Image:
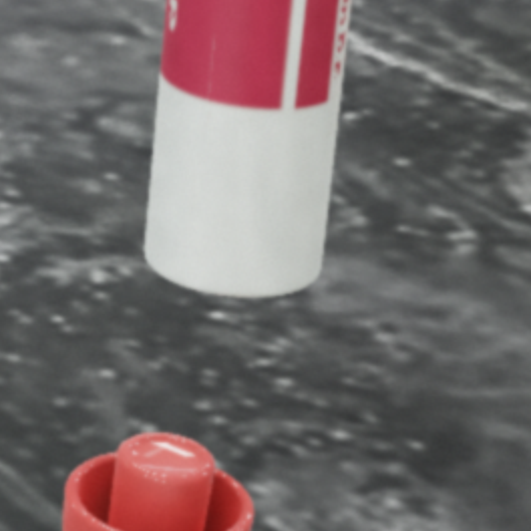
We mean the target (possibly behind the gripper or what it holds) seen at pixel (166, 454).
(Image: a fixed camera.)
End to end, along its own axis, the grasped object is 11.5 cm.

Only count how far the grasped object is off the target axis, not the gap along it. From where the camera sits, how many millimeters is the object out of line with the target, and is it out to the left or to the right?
3.4 mm, to the right
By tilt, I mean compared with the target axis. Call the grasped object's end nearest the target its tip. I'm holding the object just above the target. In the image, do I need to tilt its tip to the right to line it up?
No
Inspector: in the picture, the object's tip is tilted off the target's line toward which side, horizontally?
Right
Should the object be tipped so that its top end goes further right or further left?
right
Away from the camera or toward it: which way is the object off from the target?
toward
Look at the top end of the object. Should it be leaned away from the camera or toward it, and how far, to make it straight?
Toward the camera, 6 degrees
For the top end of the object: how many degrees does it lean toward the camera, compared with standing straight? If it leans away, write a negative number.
-6°
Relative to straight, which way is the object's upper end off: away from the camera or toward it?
Its upper end is off away from the camera.
